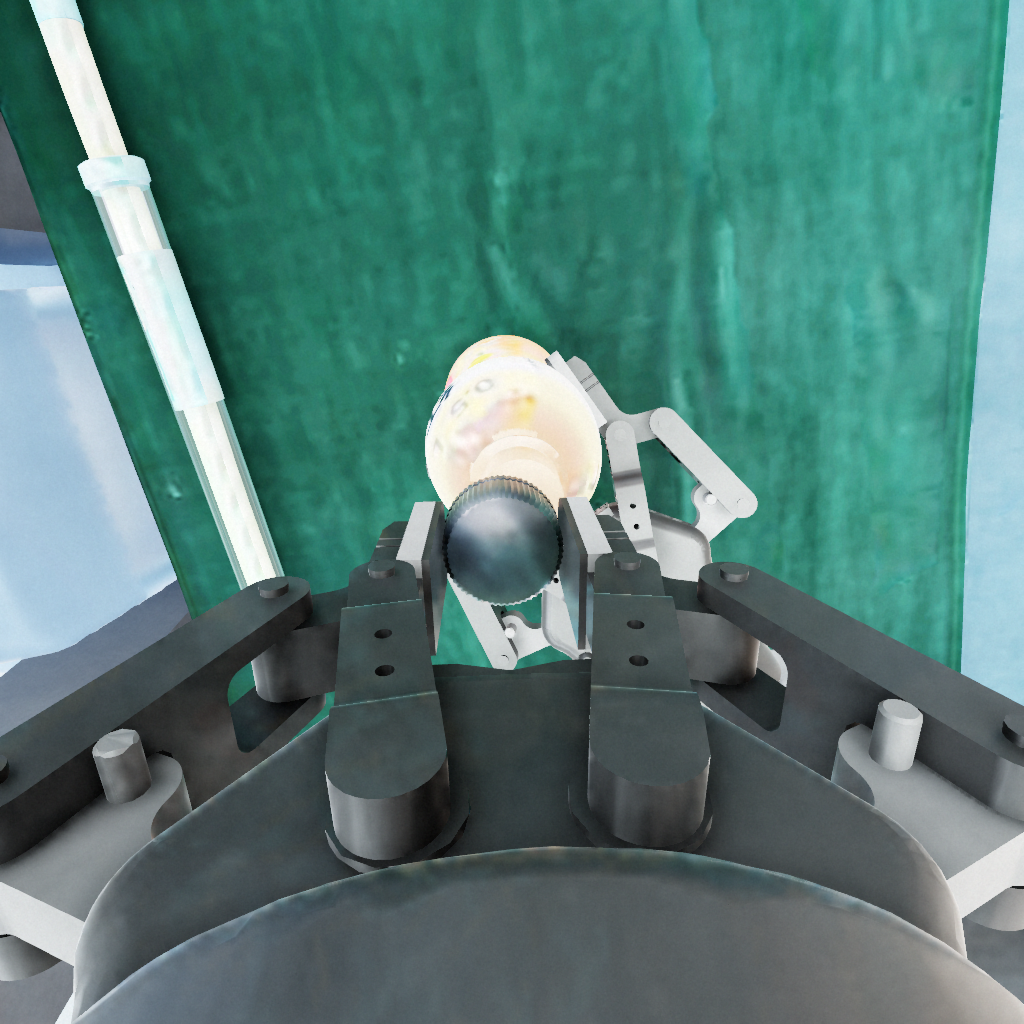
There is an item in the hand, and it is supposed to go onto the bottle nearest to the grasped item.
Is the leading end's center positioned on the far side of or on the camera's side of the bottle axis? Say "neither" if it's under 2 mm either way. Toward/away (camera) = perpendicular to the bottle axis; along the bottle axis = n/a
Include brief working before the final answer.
Leading end at (501, 530), bottle at (521, 501)
Gap along the axis ≈ 18.3 mm
Pushed straight on, it lands at (500, 507)
Its miss has a component of 4.5 px away from the camera
Scale that way ≈ 3.28 px/mm
Offset = 4.5 / 3.28 = 1.4 mm
Answer: neither

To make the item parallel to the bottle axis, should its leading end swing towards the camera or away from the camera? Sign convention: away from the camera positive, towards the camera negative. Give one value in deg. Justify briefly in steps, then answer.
Leading end at (501, 530)
10 mm back along its center line: (502, 542)
If it were straight, that would be at (502, 545)
The difference has a component of 2.7 px towards the camera
At about 3.74 px/mm, that's 2.7 / 3.74 = 0.7 mm
Its rear end leans asin(0.7 / 10) = 4° that way, so its leading end points away from the camera
Answer: -4

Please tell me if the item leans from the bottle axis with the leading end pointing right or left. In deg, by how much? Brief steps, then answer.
Leading end at (501, 530)
10 mm back along its center line: (502, 542)
If it were straight, that would be at (502, 545)
The difference has a component of 0.4 px right
At about 4.05 px/mm, that's 0.4 / 4.05 = 0.1 mm
Its rear end leans asin(0.1 / 10) = 1° that way, so its leading end points left
Answer: 1° left

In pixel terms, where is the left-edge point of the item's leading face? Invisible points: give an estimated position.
(444, 536)

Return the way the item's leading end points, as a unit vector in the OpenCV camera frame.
[-0.04, -0.27, 0.96]

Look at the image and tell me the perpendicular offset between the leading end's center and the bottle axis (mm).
6.4
